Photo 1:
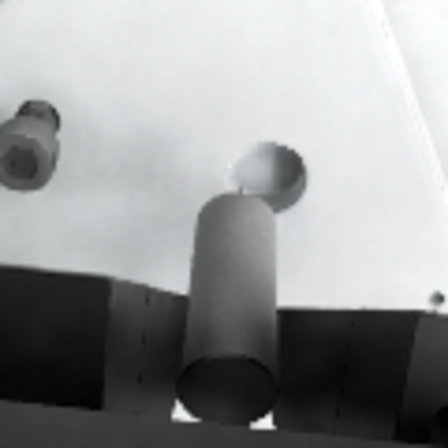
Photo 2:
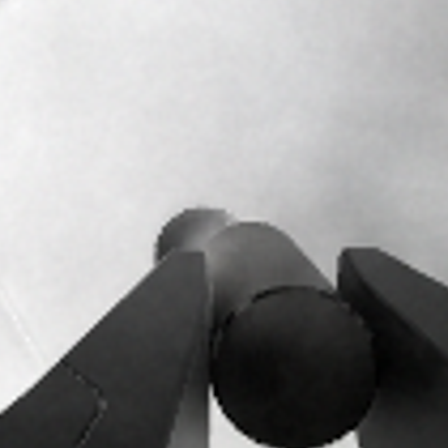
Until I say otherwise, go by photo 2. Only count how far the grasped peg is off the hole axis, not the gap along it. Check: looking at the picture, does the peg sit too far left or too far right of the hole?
Too far right
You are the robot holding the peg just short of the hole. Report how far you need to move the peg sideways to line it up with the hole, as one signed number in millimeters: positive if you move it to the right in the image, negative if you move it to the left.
-6.2 mm
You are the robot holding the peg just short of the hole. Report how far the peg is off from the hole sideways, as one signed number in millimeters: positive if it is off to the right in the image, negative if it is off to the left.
+6.2 mm
